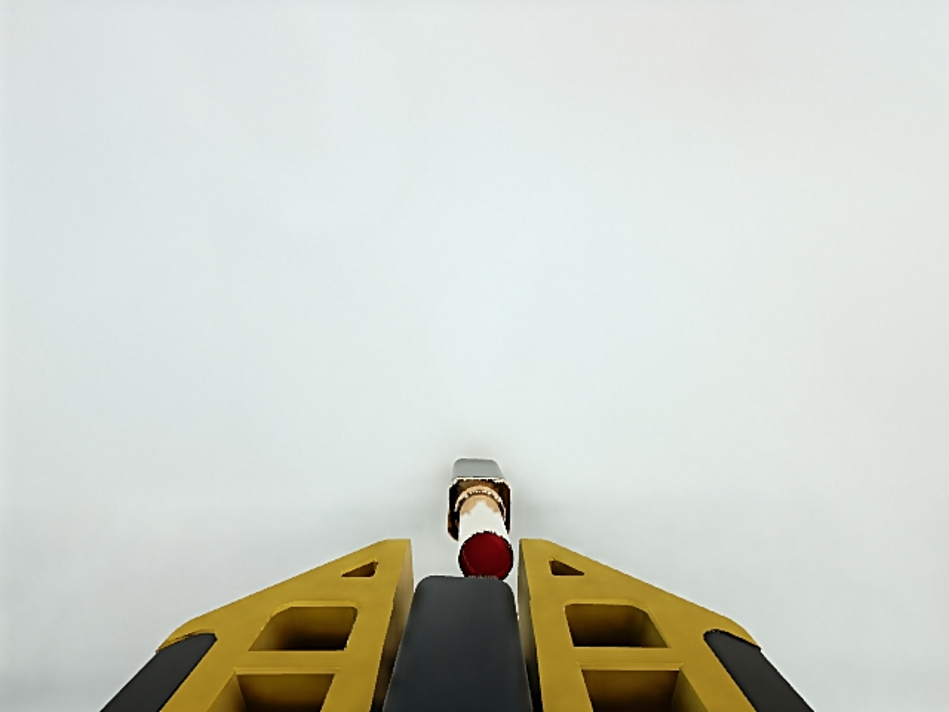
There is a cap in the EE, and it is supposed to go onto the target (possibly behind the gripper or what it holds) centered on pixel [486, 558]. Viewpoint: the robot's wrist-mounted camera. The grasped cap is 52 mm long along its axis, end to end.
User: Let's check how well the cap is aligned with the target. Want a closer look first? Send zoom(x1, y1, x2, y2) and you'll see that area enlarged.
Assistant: zoom(290, 402, 600, 712)
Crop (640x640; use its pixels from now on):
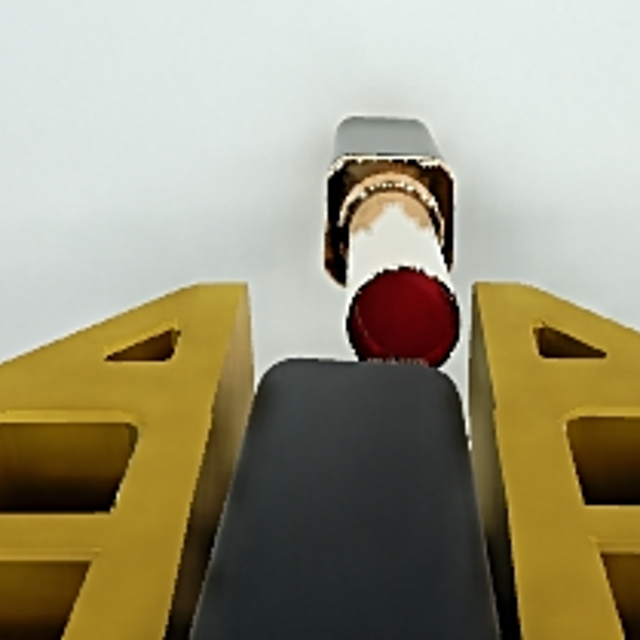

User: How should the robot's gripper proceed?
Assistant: Swing the cap's rear end 4° toward the viewer, pivoting on its leading end. Shift the cap 4 mm to the right and 7 mm toward the viewer. Then slide it straight on.

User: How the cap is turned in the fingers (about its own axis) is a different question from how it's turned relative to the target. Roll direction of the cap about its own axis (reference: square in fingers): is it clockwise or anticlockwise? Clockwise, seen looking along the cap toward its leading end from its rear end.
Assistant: Clockwise
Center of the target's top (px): [403, 323]
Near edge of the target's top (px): [400, 263]
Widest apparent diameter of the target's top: 121 px
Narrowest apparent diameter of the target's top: 115 px
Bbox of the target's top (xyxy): [345, 263, 462, 384]
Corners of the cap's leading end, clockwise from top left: [256, 355], [464, 366], [453, 576], [245, 564]
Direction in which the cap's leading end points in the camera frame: [0.00, 0.02, 1.00]

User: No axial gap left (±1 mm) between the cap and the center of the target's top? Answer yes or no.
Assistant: No
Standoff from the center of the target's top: 9 mm
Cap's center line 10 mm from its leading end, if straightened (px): [354, 534]
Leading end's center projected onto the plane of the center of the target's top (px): [355, 419]
